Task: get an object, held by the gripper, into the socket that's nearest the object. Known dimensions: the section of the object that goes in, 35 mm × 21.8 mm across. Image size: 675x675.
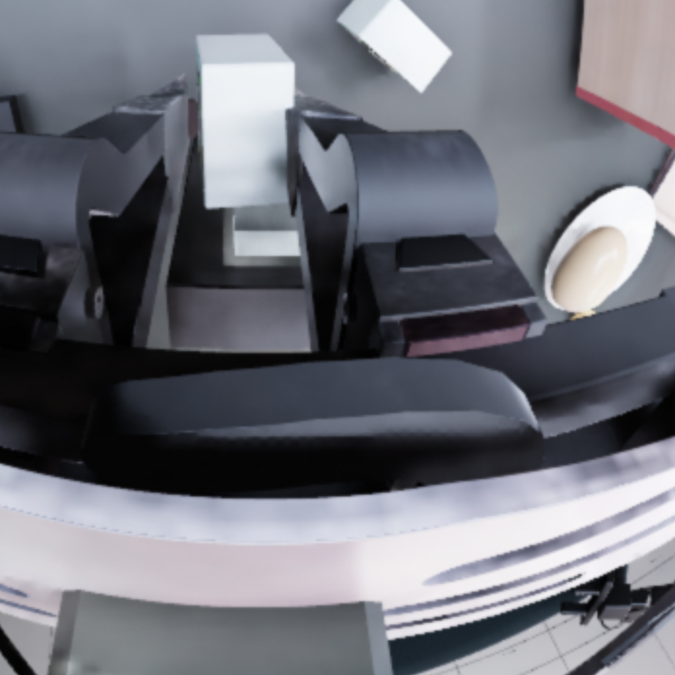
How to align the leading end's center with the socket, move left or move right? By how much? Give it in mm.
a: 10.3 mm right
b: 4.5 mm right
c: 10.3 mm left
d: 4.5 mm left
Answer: a

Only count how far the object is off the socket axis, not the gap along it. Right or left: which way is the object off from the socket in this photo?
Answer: It's off to the left.

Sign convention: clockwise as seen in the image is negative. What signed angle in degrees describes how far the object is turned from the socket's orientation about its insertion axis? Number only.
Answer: 7

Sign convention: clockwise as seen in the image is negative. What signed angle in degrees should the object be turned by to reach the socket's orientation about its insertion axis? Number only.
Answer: -7
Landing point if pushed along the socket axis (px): (238, 214)

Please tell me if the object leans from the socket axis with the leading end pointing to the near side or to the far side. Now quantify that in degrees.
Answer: 0°
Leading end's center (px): (239, 176)
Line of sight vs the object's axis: 63°
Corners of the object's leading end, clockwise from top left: (198, 152), (266, 149), (289, 205), (205, 210)
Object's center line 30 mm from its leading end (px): (239, 70)
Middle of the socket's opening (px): (274, 218)
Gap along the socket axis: 12.3 mm

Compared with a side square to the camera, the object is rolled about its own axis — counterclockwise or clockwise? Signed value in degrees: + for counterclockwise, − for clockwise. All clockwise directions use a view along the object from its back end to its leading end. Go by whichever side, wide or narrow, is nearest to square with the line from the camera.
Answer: 7
